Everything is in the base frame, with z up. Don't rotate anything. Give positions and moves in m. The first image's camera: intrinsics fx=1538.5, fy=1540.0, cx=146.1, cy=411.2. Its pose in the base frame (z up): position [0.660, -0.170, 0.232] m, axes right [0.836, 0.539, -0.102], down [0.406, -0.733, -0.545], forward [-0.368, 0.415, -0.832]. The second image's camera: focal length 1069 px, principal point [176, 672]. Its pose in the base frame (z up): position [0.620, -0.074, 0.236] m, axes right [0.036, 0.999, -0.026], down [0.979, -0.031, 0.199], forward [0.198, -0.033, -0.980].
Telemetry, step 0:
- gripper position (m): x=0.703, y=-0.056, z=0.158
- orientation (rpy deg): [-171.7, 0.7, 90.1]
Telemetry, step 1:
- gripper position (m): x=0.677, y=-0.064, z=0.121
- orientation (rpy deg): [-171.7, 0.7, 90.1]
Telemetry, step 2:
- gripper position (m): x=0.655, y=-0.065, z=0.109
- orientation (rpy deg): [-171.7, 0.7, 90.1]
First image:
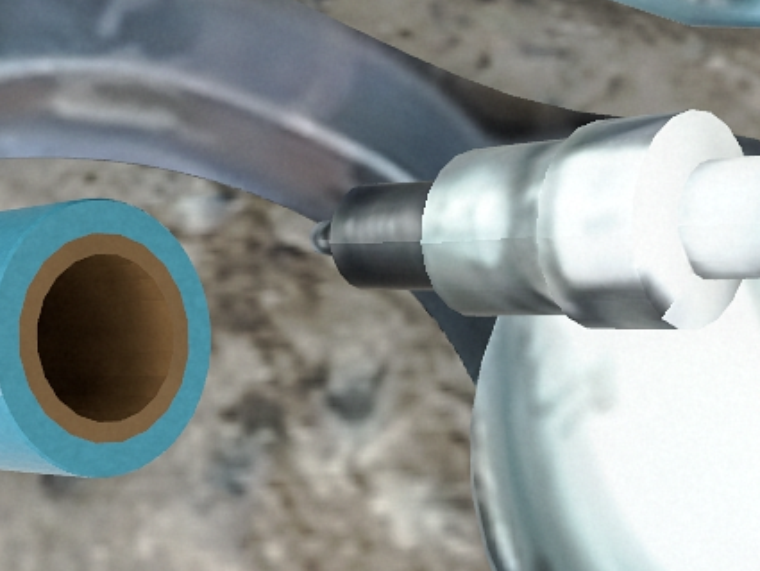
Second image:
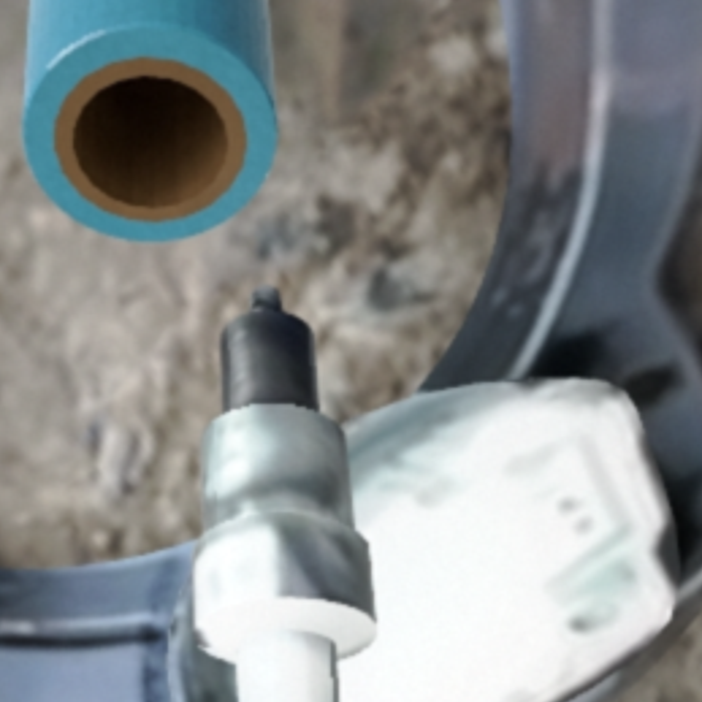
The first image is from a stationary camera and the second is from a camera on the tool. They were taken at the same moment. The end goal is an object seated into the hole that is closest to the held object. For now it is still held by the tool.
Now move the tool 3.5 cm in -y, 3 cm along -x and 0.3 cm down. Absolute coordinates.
x=0.625, y=-0.100, z=0.106

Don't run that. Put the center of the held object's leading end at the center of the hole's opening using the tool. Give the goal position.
x=0.631, y=-0.080, z=0.091

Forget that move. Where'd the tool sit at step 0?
x=0.703, y=-0.056, z=0.158
